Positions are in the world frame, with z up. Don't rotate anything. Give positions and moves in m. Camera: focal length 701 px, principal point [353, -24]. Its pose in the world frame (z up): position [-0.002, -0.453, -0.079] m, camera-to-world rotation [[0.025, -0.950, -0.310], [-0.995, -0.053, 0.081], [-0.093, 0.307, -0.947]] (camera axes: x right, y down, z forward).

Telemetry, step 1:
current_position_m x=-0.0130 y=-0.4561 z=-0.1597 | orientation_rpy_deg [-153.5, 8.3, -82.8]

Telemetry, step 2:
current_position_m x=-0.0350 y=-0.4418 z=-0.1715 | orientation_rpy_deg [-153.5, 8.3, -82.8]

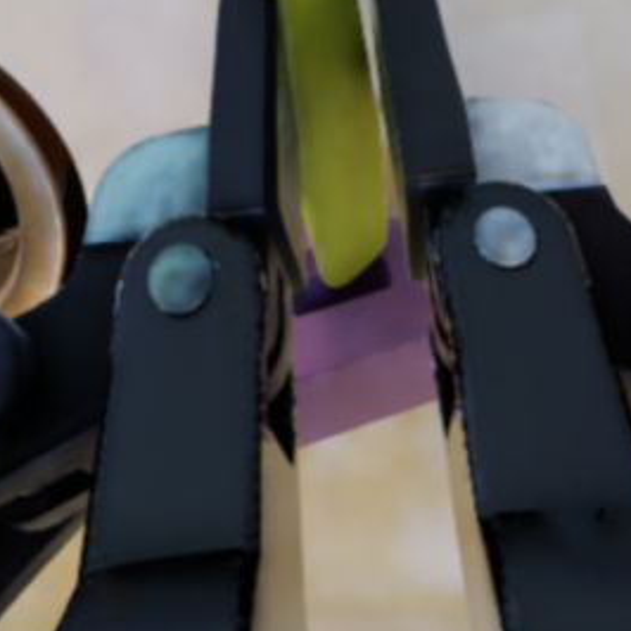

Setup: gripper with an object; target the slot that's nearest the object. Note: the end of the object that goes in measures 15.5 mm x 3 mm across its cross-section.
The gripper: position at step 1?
x=-0.0130 y=-0.4561 z=-0.1597
